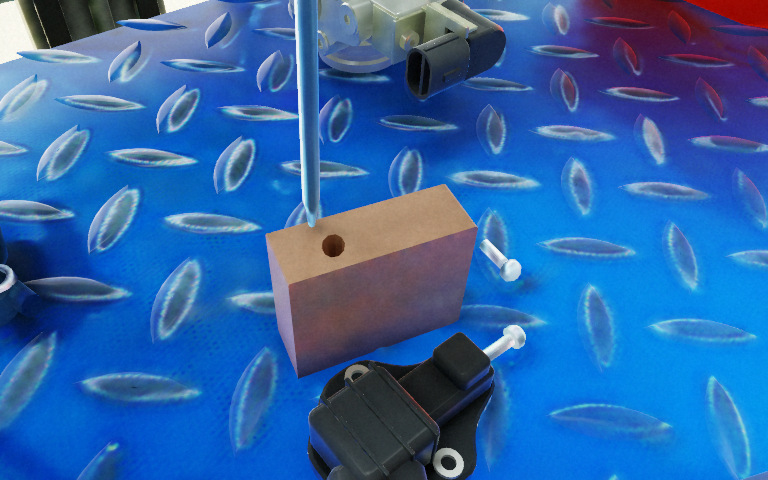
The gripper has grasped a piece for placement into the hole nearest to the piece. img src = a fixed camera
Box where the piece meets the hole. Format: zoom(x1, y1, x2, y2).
zoom(250, 160, 380, 290)
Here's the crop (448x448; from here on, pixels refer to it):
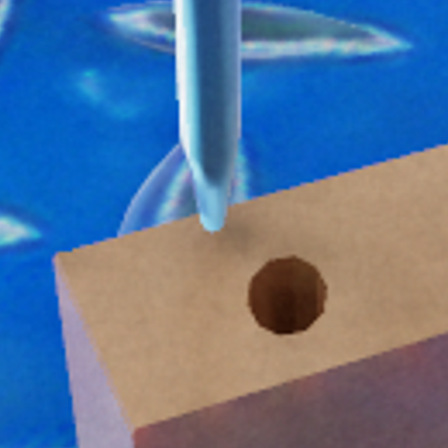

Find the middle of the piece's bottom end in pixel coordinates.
(213, 220)

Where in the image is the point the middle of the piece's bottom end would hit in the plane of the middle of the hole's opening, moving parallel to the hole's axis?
(213, 221)

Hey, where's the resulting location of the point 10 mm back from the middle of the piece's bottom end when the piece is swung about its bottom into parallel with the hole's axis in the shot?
(207, 117)

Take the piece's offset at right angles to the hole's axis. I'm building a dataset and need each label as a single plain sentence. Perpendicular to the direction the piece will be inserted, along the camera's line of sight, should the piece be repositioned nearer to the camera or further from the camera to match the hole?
It should be repositioned nearer to the camera.

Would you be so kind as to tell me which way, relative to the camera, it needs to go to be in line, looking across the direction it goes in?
Toward the camera
